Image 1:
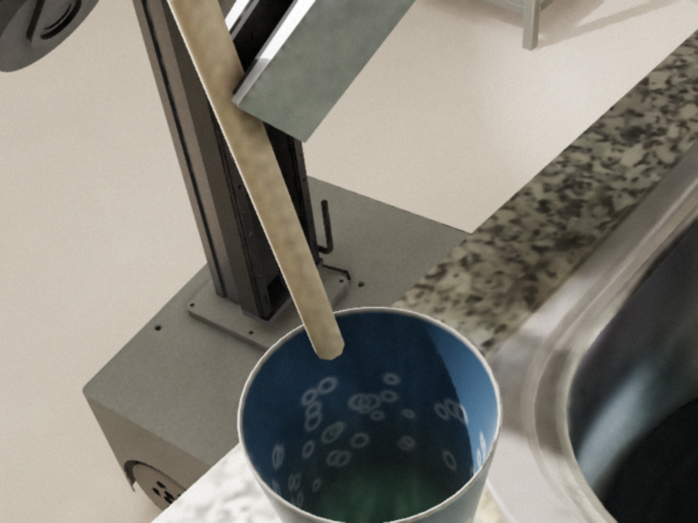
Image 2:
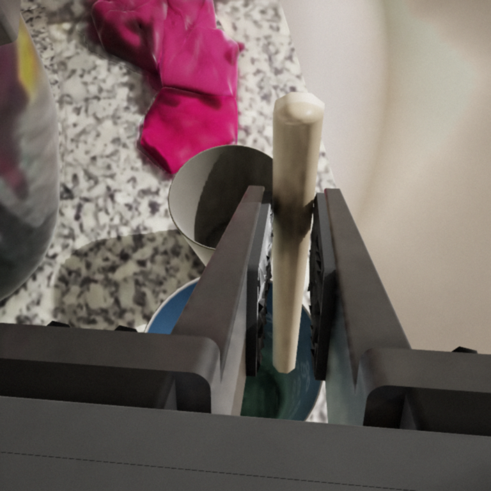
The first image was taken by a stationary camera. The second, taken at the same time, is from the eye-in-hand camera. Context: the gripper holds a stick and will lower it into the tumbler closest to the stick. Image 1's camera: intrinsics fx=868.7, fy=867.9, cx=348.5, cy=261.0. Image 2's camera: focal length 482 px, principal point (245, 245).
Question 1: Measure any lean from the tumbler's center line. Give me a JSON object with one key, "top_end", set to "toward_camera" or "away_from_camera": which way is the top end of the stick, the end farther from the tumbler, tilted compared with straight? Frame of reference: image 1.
{"top_end": "toward_camera"}
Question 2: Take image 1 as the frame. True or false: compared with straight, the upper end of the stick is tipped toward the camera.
True
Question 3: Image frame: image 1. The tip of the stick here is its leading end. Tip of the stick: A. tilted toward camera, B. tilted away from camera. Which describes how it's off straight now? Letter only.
B
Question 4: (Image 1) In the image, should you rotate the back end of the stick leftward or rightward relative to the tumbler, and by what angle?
Rightward, 7°
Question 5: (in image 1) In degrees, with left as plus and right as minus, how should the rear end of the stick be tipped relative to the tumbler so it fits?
-7°
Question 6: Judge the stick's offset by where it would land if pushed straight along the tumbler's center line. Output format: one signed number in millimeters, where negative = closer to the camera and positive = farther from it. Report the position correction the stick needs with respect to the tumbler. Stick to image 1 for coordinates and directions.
-23
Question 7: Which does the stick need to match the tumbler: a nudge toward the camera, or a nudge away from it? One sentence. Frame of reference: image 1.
It needs a nudge toward the camera.
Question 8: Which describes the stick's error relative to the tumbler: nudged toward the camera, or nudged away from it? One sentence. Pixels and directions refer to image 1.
It's nudged away from the camera.
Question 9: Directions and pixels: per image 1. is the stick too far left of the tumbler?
yes
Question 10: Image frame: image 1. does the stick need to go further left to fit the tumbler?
no
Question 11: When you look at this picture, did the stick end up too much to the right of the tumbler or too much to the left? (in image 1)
left
